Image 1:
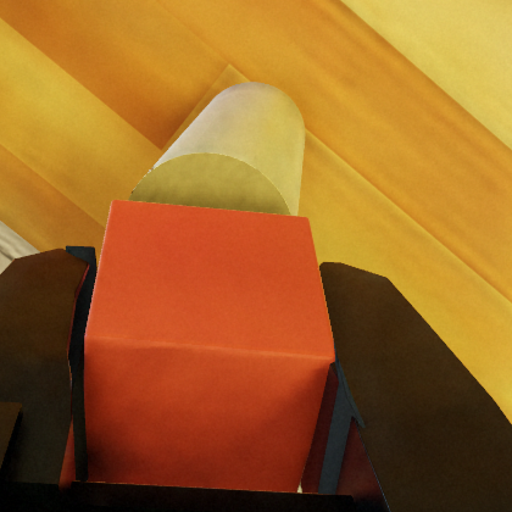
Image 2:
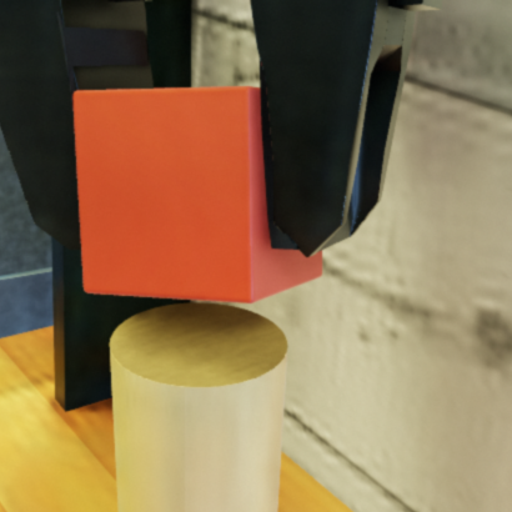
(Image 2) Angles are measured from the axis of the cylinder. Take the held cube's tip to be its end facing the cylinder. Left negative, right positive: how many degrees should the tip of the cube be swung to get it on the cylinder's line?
-2.4°

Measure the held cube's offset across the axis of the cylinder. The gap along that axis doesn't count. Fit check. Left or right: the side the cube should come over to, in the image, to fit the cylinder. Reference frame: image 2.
Left

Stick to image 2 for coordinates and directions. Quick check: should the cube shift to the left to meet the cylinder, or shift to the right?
It should shift to the left.

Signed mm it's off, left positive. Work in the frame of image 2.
-1.5 mm

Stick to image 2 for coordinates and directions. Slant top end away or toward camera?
toward

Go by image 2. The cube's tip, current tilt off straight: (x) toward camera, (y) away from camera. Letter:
x

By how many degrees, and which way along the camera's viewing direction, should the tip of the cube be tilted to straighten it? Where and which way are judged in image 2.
16.4° away from the camera

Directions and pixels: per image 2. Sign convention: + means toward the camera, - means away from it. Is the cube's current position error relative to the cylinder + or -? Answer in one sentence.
The error is -.

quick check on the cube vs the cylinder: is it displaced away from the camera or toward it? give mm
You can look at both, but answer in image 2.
away from the camera, 4.8 mm
